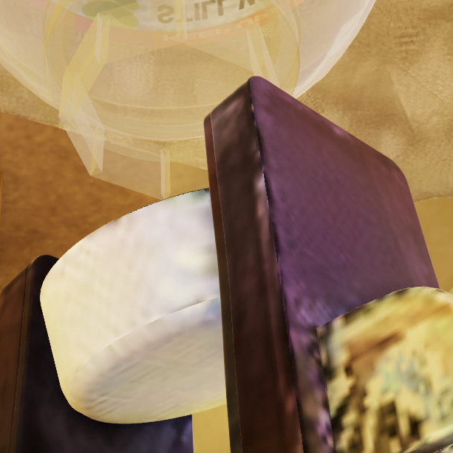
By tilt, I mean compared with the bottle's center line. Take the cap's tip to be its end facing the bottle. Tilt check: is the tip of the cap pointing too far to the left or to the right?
left

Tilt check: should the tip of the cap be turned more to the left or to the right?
right

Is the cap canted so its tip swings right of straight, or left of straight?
Left

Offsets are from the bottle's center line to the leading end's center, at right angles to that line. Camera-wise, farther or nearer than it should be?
Farther

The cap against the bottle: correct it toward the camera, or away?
toward the camera

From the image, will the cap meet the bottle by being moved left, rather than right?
Yes

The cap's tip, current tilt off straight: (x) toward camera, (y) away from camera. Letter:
x

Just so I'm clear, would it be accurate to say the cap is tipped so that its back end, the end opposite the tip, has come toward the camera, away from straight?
No
